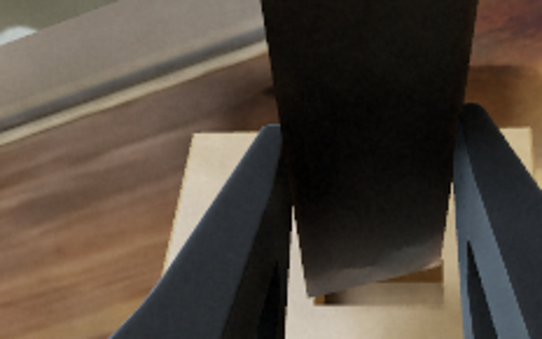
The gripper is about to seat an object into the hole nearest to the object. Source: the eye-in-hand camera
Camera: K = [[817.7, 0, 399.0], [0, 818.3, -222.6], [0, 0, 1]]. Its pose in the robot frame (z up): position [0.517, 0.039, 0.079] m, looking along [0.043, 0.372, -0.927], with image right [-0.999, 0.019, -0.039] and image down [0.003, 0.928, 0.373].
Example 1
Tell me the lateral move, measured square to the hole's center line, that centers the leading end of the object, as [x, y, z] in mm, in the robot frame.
[0.4, -0.9, -3.0]
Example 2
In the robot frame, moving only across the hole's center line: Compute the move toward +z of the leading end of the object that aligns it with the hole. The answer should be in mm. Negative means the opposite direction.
-3.0
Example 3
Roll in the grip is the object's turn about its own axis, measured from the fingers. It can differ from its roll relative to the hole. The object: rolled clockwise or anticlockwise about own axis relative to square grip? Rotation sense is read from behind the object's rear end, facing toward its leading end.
anticlockwise
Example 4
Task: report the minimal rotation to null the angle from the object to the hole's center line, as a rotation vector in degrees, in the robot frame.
[0, 2, 5]
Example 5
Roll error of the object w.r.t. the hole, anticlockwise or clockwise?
anticlockwise
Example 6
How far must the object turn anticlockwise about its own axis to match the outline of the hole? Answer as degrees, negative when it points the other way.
-15
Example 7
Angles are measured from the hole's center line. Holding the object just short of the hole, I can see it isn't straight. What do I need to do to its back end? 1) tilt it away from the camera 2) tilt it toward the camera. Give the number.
1
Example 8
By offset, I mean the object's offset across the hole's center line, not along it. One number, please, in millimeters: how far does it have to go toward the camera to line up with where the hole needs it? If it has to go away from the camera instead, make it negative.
-3.1 mm
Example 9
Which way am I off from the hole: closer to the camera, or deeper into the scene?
Closer to the camera.
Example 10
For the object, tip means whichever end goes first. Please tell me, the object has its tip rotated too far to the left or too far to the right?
Too far to the left.
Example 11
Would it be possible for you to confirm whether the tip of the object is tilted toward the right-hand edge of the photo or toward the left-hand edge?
It is tilted toward the left-hand edge.
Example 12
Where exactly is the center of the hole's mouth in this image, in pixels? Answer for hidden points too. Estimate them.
(379, 281)
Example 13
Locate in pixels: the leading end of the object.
(370, 262)
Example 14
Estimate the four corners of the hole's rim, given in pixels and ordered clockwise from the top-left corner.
(317, 259), (443, 258), (443, 305), (313, 305)
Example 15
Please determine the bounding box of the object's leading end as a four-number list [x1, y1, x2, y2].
[301, 226, 440, 300]
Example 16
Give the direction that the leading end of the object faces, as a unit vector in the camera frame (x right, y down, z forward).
[-0.02, 0.78, 0.63]
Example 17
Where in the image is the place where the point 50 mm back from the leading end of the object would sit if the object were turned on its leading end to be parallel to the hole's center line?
(329, 88)
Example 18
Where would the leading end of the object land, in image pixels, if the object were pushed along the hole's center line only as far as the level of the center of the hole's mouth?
(380, 302)
